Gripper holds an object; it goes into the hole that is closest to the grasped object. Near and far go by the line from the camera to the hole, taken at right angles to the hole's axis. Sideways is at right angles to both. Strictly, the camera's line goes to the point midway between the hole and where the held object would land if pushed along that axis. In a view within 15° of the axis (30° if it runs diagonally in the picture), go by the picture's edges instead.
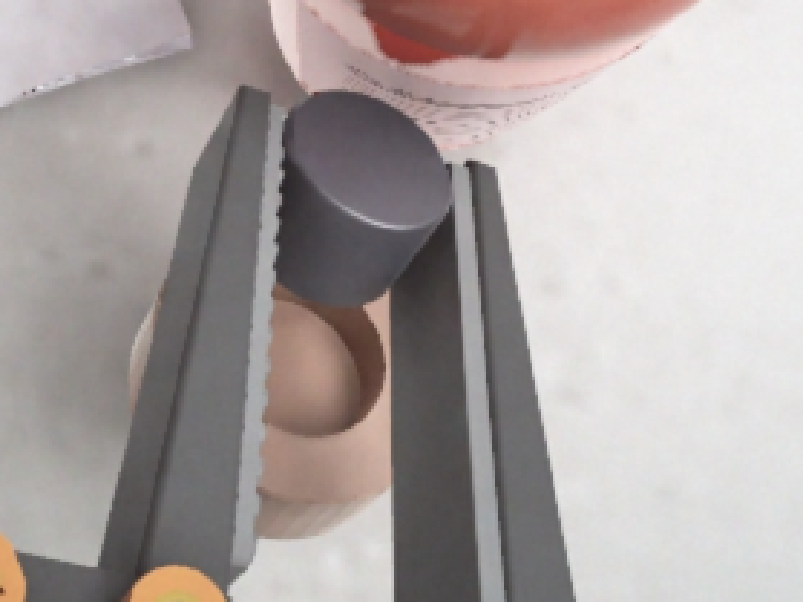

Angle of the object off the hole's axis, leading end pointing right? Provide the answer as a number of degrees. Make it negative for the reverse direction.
0
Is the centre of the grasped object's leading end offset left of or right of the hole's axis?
left
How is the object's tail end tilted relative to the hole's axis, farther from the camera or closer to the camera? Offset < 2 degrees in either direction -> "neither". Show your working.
If it were straight, the object would be seen about 39° from end-on
It's seen about 46° from end-on
Its tail end leans 46 - 39 = 7° farther from the camera, so its leading end points closer to the camera
Final answer: farther
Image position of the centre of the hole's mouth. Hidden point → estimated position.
(301, 348)
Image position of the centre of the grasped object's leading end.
(318, 234)
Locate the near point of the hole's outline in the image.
(255, 416)
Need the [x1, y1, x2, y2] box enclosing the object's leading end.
[236, 167, 396, 309]
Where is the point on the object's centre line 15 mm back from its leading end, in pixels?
(361, 170)
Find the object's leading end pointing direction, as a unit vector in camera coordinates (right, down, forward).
[-0.39, 0.69, 0.61]
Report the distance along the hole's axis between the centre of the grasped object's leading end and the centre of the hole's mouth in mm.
26.1 mm
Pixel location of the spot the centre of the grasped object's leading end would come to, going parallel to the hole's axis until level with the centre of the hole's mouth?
(263, 317)
